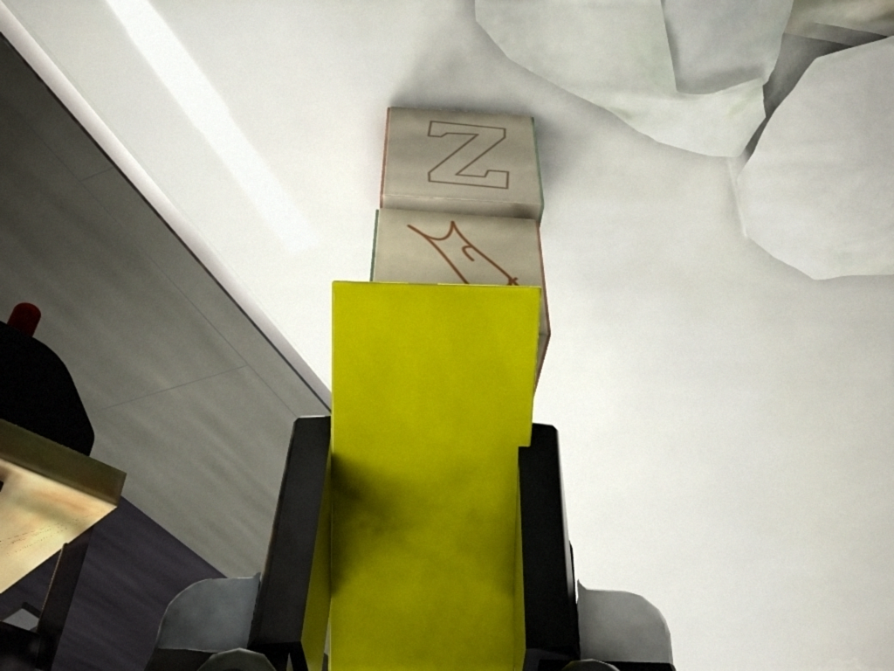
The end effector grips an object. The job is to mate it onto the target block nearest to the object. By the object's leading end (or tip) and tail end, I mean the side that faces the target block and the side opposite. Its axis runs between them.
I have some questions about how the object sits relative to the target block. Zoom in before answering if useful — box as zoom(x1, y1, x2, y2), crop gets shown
zoom(230, 210, 650, 630)
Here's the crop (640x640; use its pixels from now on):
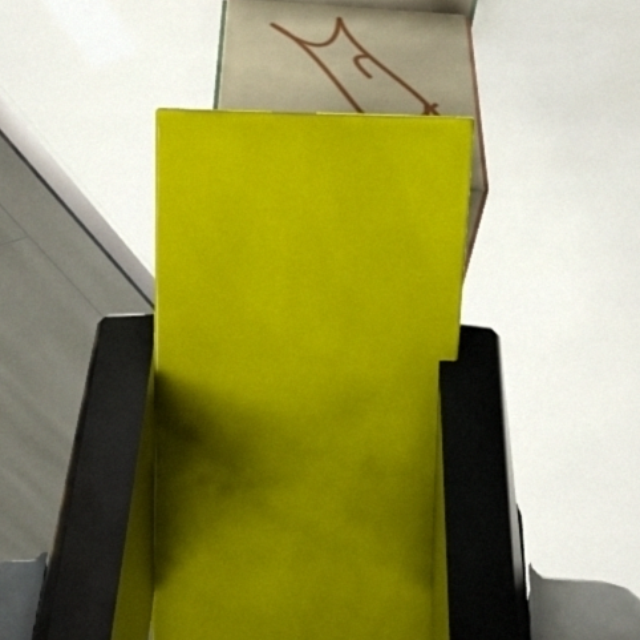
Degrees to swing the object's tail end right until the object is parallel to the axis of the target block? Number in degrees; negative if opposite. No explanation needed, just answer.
1
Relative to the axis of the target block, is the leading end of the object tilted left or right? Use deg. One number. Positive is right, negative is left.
1
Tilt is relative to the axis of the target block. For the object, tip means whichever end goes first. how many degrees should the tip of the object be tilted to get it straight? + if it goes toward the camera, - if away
+10°
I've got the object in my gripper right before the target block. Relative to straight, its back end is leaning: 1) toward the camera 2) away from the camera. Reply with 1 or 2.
1
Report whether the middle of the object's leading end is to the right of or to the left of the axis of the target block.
Left
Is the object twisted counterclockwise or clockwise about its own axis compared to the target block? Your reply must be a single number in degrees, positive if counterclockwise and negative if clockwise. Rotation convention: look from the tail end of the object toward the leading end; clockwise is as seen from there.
3
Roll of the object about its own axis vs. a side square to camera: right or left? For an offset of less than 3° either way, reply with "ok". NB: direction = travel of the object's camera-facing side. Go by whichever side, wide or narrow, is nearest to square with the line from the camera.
ok
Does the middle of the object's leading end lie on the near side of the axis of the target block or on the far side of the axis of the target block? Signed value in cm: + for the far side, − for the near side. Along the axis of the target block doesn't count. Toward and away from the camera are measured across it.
-0.23
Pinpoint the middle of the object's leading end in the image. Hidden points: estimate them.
(307, 345)
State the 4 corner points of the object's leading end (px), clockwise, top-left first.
(155, 104), (474, 116), (423, 530), (177, 522)
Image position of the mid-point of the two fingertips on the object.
(306, 371)
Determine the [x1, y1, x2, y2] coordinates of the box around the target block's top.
[199, 170, 492, 351]
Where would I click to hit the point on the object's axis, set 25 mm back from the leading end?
(300, 535)
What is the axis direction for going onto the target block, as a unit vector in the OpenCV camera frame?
[0.00, -0.74, 0.68]
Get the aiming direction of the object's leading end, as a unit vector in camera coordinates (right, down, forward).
[0.01, -0.61, 0.79]
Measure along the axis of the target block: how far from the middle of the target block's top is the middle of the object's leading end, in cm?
1.26 cm
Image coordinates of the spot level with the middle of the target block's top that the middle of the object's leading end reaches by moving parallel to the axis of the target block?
(308, 255)
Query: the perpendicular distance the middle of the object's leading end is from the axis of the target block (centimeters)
0.39 cm
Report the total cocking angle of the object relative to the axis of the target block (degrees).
10°
